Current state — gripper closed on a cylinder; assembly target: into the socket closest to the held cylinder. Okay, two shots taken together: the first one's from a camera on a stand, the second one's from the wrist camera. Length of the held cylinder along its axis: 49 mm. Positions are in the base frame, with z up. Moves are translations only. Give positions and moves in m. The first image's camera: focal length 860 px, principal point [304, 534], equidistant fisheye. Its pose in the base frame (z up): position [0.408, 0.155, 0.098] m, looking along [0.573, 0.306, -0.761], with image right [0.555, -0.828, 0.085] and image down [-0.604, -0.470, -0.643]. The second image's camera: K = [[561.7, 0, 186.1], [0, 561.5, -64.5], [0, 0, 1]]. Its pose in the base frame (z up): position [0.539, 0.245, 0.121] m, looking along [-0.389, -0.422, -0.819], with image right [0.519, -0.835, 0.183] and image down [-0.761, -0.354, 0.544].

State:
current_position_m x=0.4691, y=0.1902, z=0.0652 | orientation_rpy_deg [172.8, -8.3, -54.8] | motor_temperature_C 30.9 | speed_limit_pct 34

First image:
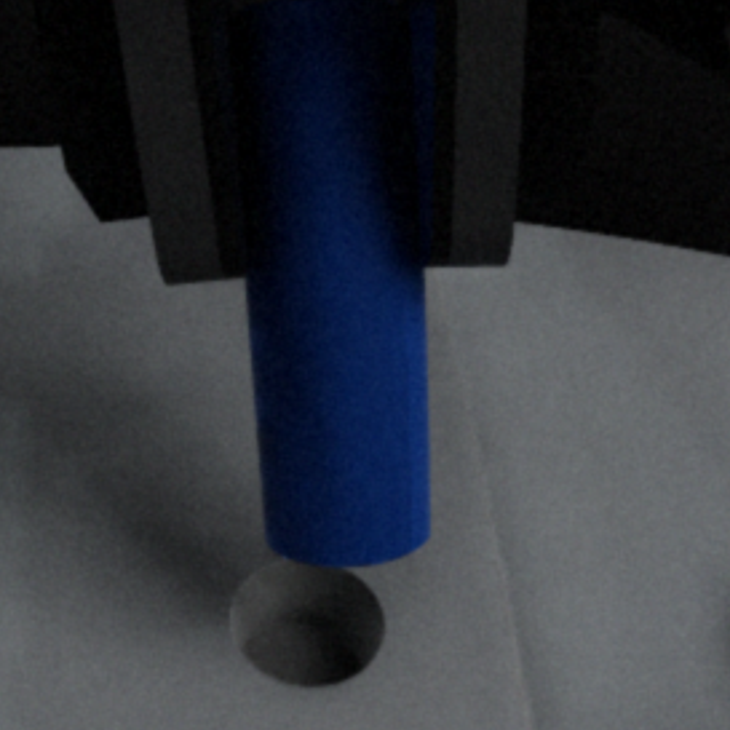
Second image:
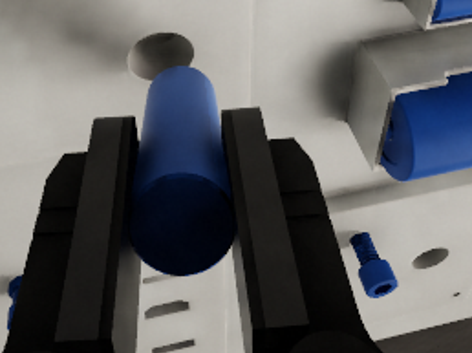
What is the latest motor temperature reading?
30.9 C
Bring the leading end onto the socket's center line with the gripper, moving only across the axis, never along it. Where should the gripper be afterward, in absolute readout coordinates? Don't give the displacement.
x=0.4675, y=0.1923, z=0.0652
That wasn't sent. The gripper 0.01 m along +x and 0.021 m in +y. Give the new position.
x=0.4791, y=0.2112, z=0.0652
